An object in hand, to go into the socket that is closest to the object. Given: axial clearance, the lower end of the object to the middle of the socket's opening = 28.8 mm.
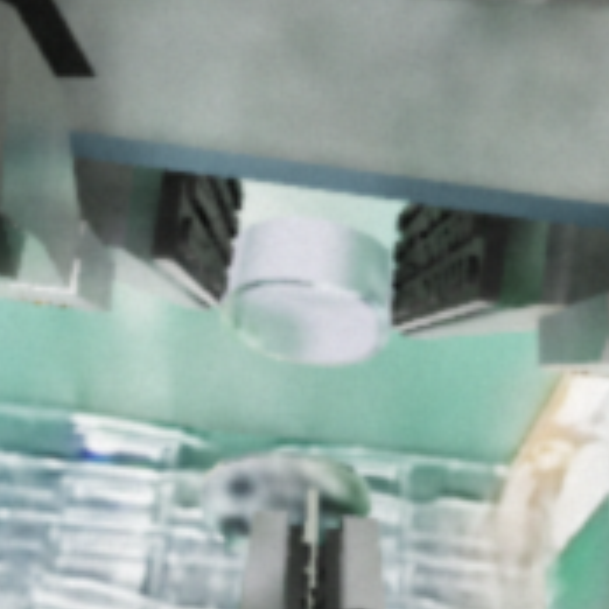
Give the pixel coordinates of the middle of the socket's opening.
(306,324)
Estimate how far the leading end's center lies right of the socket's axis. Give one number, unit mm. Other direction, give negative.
0
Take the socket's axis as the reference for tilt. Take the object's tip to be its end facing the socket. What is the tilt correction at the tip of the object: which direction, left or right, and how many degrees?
Right, 3°
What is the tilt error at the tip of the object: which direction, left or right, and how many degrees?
Left, 3°
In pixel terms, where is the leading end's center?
(285,499)
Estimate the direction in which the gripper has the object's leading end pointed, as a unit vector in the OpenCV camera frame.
[0.00, -0.62, 0.79]
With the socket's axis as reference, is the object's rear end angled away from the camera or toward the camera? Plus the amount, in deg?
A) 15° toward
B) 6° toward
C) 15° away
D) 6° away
A
